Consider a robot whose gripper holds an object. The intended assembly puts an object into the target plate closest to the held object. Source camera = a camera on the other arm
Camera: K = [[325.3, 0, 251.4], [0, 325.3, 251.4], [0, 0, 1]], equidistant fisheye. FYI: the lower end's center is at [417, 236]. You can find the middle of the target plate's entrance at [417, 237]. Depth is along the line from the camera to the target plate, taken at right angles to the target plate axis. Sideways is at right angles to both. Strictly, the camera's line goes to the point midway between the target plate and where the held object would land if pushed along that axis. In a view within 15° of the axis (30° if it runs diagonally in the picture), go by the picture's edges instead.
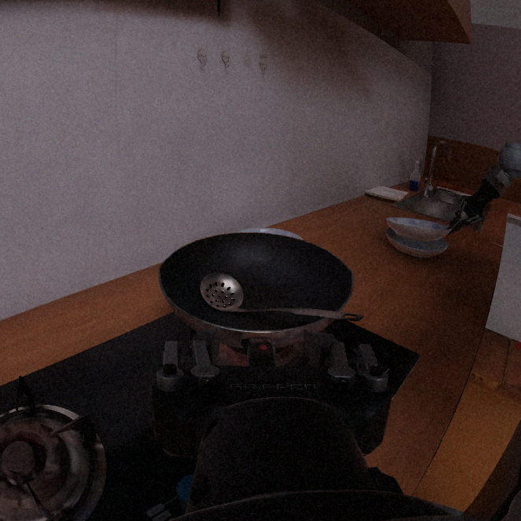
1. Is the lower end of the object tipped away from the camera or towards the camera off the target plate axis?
towards
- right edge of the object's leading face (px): [438, 240]
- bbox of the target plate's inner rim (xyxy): [386, 226, 446, 250]
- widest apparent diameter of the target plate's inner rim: 62 px
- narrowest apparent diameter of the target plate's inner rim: 20 px
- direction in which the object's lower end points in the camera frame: [-0.03, 0.97, 0.25]
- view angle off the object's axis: 81°
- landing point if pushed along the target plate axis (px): [416, 240]
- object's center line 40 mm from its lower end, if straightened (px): [419, 224]
